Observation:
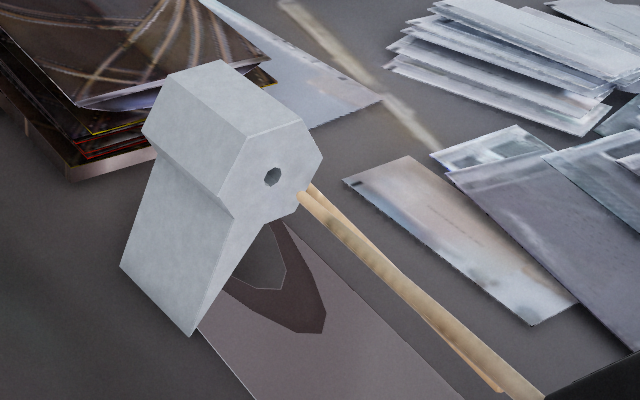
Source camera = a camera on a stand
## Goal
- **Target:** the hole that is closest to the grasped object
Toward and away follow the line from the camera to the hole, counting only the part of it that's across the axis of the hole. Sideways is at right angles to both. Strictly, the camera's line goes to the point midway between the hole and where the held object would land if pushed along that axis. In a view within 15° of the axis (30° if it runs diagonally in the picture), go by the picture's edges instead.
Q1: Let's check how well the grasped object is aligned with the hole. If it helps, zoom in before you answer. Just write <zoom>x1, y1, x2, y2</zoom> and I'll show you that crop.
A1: <zoom>230, 120, 410, 300</zoom>
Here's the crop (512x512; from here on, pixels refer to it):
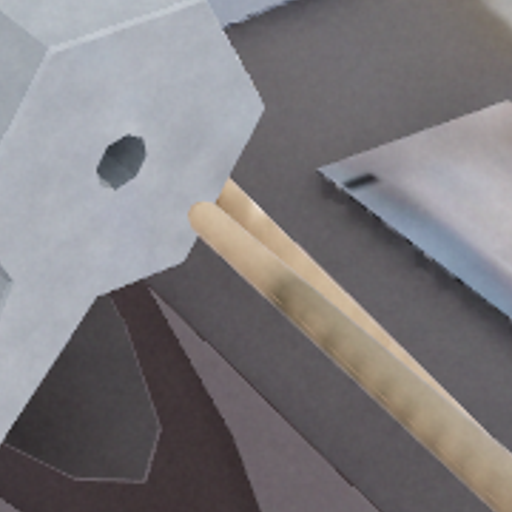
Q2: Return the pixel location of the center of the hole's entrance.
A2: x=121, y=162
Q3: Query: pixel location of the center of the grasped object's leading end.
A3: x=196, y=210
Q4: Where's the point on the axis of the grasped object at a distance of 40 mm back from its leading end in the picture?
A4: x=455, y=440
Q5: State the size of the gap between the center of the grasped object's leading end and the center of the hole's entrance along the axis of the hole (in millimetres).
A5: 16.0 mm
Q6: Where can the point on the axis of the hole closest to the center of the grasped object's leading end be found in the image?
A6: x=220, y=241
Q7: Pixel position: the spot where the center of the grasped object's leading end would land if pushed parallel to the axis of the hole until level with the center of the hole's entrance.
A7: x=96, y=131
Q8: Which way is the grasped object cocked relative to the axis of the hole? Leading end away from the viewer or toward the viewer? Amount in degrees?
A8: away, 3°
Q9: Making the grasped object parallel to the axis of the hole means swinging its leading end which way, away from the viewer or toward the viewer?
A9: toward
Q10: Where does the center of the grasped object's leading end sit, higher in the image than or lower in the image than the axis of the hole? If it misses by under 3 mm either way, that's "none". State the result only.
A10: none
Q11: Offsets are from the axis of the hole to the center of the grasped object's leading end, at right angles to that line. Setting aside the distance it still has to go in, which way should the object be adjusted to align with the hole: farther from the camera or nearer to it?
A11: Farther
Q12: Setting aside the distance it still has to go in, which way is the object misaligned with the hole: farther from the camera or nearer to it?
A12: Nearer
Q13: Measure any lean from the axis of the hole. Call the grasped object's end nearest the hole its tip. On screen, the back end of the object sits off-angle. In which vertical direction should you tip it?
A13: Up
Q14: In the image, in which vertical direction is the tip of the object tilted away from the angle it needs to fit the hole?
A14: Up
